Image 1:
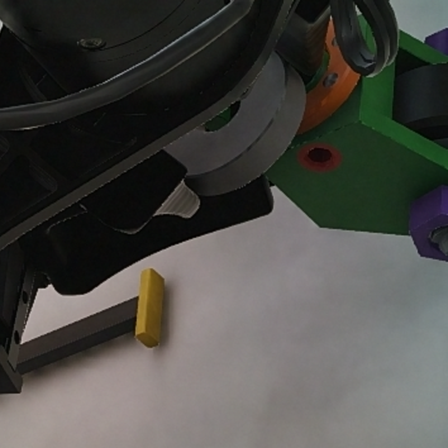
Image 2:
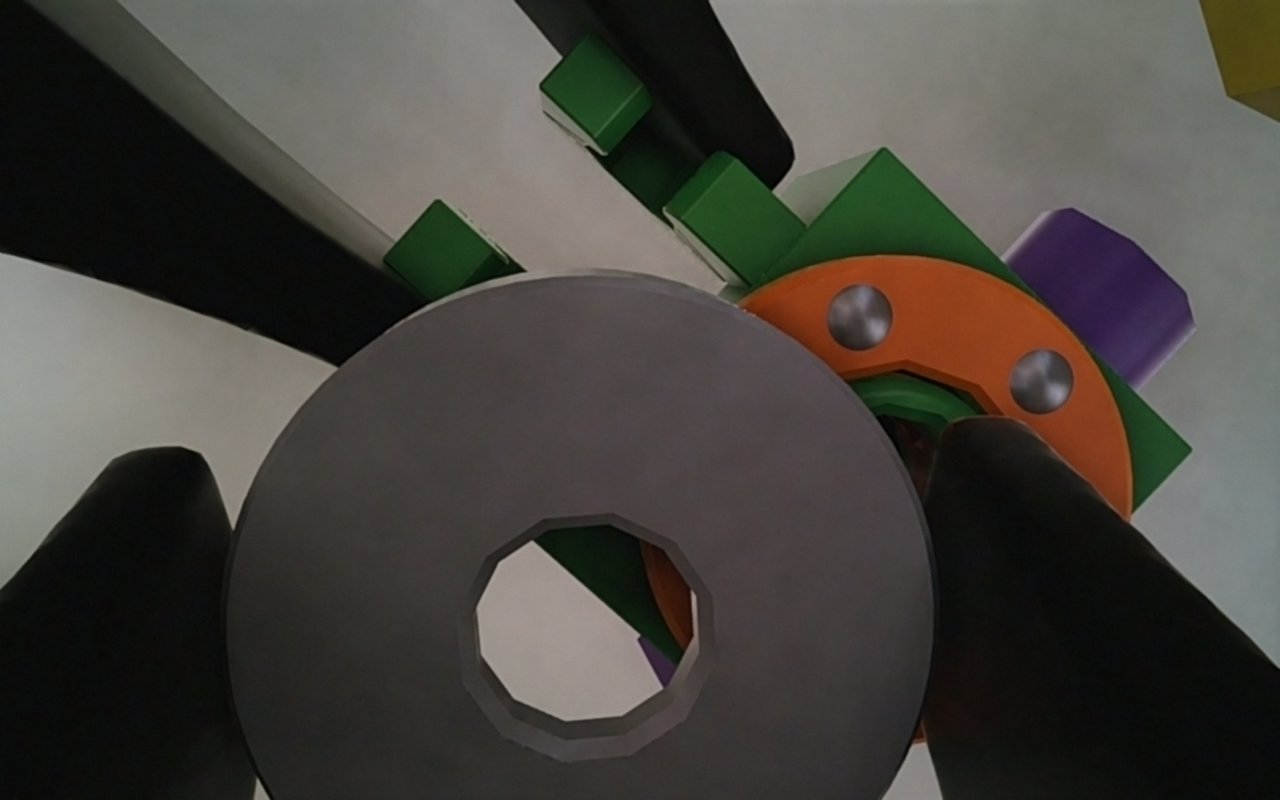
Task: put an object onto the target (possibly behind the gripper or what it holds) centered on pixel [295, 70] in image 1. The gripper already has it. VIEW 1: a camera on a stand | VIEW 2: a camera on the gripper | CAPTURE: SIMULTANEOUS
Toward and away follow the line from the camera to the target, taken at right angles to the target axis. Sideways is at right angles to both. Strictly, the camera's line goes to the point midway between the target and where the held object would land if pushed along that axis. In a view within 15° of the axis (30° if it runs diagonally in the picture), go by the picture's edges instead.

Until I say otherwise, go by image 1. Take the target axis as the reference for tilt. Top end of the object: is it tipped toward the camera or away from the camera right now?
toward

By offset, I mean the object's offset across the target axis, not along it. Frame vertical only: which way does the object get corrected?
Toward the top

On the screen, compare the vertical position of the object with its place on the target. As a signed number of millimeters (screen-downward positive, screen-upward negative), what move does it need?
-23.8 mm
